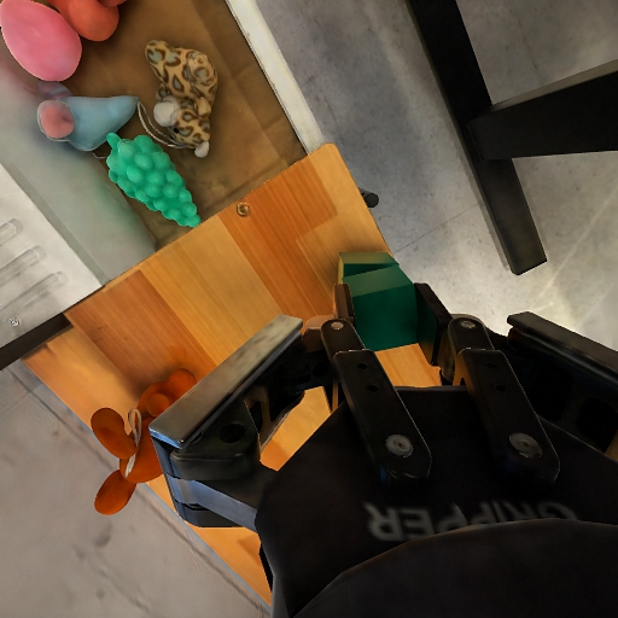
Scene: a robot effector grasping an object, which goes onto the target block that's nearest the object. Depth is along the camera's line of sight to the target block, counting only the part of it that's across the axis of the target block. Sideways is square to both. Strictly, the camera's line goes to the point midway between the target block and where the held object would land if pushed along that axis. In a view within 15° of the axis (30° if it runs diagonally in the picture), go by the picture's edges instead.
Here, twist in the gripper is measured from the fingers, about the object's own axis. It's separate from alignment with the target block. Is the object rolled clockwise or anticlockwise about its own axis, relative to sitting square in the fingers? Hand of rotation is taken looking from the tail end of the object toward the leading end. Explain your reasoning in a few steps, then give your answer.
Across its leading end, its midline runs from (346, 303) to (401, 291)
Square in the fingers, that would run from (345, 298) to (402, 297)
So it's rolled about 12° anticlockwise
Final answer: anticlockwise
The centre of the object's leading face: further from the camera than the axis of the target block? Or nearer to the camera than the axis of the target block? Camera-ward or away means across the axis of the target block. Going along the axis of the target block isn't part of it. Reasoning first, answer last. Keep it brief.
Leading end at (373, 297), target block at (369, 290)
Gap along the axis ≈ 7.1 mm
Pushed straight on, it lands at (371, 293)
Its miss has a component of 3.0 px further from the camera
Scale that way ≈ 1.74 px/mm
Offset = 3.0 / 1.74 = 1.7 mm
Final answer: further
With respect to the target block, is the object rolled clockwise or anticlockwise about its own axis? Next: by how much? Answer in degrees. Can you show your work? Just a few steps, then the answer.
Across its leading end, its midline runs from (346, 303) to (401, 291)
Matched to the target block, that would run from (345, 297) to (401, 297)
So it's rolled about 13° anticlockwise
Final answer: anticlockwise, 13 deg
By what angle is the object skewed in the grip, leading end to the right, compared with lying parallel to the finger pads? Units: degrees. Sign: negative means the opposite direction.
-1
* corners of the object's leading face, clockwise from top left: (341, 277), (398, 264), (405, 316), (351, 328)
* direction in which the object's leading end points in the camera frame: [0.00, -0.39, 0.92]
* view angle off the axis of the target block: 21 deg
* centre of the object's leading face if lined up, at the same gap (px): (371, 295)
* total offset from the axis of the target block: 1.8 mm
